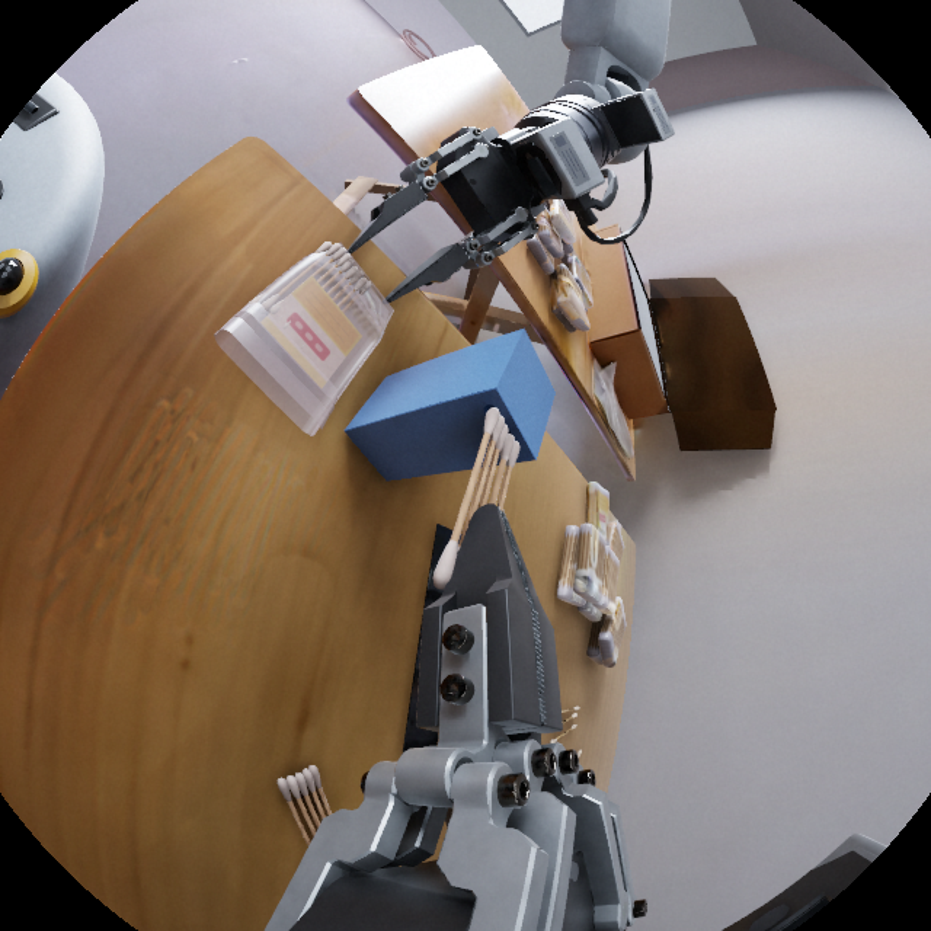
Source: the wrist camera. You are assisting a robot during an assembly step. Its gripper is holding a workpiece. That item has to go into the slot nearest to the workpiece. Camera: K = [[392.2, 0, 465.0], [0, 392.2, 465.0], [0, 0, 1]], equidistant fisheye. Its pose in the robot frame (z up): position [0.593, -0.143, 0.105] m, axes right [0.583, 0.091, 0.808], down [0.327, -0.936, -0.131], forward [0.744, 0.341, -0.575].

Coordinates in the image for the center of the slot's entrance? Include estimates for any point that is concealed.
(499, 427)
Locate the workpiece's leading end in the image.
(504, 426)
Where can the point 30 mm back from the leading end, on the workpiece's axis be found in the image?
(488, 487)
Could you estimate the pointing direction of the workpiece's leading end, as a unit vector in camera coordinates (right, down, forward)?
[0.24, -0.70, 0.67]
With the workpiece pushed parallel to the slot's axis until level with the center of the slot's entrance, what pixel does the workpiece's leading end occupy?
(506, 422)
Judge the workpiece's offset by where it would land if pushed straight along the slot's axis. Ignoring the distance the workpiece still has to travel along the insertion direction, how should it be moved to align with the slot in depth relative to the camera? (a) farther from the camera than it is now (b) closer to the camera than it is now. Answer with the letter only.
a
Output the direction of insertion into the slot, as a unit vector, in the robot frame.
[0.42, 0.91, 0.00]
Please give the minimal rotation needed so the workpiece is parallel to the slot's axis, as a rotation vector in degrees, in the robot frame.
[5, -2, 0]
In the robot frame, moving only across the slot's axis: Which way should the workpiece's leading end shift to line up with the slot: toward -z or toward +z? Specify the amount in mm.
-z, 4 mm
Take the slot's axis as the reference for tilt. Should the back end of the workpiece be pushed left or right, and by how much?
Left, 4.5°
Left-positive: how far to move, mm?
2 mm
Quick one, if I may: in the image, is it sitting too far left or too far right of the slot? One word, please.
right
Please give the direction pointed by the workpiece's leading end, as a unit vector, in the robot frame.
[0.41, 0.91, -0.10]
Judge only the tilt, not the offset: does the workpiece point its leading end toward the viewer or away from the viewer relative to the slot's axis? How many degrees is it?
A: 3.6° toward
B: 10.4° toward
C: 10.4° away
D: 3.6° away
D
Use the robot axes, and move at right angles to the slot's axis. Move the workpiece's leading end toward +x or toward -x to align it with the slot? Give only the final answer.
+x
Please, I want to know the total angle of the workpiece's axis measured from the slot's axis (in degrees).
5.8°
